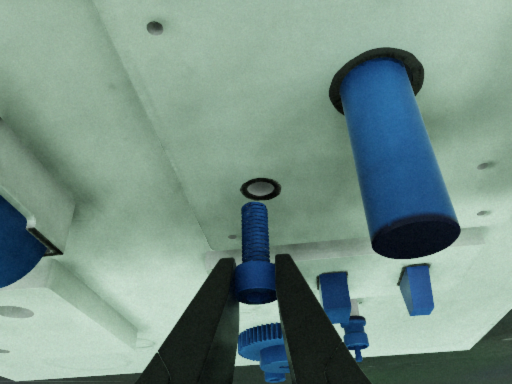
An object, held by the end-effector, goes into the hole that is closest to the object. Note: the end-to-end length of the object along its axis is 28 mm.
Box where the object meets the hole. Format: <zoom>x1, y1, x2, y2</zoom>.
<zoom>160, 120, 350, 310</zoom>
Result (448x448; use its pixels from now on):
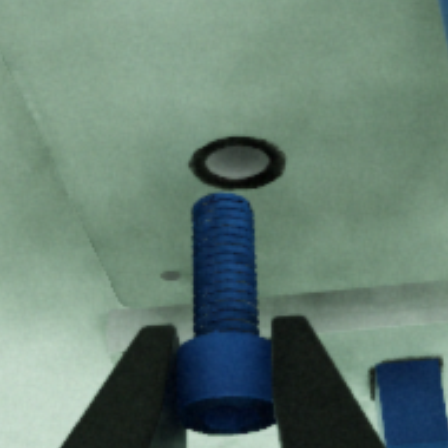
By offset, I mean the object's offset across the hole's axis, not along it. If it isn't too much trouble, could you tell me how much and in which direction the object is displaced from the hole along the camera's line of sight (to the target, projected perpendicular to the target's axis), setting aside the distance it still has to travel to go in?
1.8 mm toward the camera
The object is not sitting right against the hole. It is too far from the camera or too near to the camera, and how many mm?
Too near to the camera, by 1.8 mm.
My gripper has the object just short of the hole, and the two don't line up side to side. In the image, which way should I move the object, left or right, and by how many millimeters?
Right, 2.3 mm
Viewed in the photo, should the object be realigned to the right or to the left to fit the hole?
Right
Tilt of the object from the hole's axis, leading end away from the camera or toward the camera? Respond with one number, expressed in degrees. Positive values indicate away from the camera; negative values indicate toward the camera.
0
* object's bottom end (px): (222, 209)
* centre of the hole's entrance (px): (237, 164)
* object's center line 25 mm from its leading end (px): (228, 394)
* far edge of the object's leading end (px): (223, 225)
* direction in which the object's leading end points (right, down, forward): [-0.03, -0.82, 0.57]
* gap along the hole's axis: 8.1 mm
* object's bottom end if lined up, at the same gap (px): (240, 215)
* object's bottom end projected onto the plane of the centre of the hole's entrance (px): (220, 158)
